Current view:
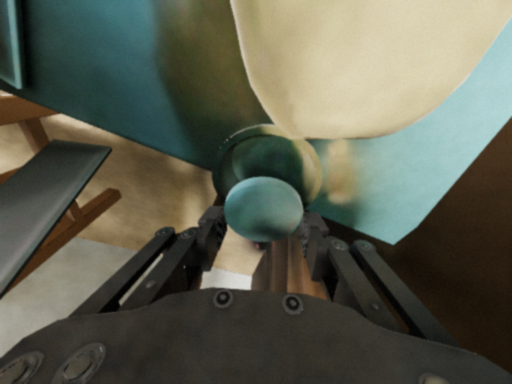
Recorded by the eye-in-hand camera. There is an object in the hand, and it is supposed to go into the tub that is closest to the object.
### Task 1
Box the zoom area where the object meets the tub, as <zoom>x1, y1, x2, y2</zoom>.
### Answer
<zoom>190, 90, 370, 270</zoom>
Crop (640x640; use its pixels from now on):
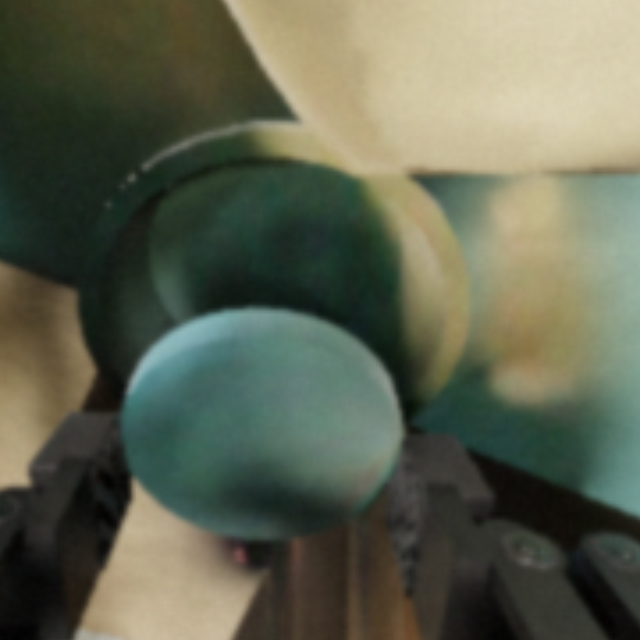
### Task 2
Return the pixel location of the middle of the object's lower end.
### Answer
[261, 412]
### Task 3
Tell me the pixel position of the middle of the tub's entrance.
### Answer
[267, 330]
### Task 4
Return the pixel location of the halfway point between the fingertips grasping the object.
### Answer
[258, 462]
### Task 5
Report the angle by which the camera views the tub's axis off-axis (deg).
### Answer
33 degrees
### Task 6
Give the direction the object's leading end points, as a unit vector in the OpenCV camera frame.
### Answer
[0.07, -0.62, 0.78]
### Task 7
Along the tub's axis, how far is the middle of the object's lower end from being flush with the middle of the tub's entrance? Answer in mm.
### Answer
17.3 mm
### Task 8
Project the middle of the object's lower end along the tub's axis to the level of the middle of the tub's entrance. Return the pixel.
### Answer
[265, 352]
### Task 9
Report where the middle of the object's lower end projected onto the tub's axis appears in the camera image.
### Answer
[262, 389]
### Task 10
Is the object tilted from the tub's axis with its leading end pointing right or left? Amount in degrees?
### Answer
left, 1 degree
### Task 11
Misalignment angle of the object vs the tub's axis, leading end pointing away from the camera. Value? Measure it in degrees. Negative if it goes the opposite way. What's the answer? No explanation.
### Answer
-2
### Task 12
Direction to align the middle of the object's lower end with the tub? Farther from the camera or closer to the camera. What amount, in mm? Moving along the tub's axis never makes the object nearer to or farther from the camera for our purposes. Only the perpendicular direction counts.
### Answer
closer, 5.0 mm
